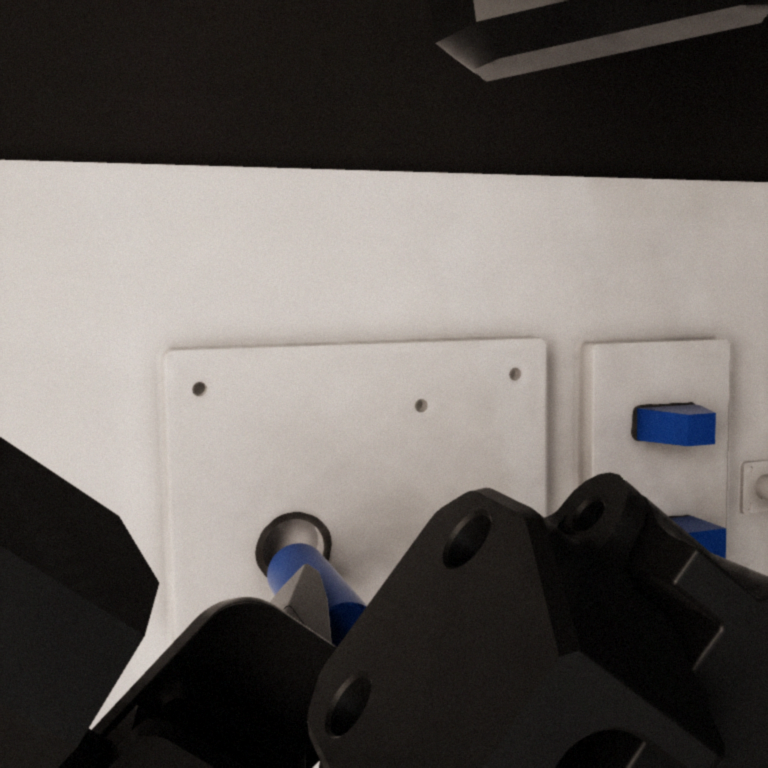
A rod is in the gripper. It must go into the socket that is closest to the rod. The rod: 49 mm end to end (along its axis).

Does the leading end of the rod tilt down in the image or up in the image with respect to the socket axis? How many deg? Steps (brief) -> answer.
Leading end at (296, 572)
30 mm back along its center line: (324, 610)
If it were straight, that would be at (324, 610)
The difference has a component of 0.2 px up in the image
At about 4.15 px/mm, that's 0.2 / 4.15 = 0.0 mm
Its tail end leans asin(0.0 / 30) = 0° that way
So: 0°
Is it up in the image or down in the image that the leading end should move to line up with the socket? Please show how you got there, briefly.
Leading end at (296, 572), socket at (293, 549)
Gap along the axis ≈ 6.7 mm
Pushed straight in, it lands at (291, 565)
Its miss has a component of 15.0 px down in the image
Scale that way ≈ 3.58 px/mm
Offset = 15.0 / 3.58 = 4.2 mm
So: up
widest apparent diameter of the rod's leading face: 62 px
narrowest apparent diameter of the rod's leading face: 56 px
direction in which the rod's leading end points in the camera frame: [-0.31, -0.09, 0.95]
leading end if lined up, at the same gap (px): (299, 556)
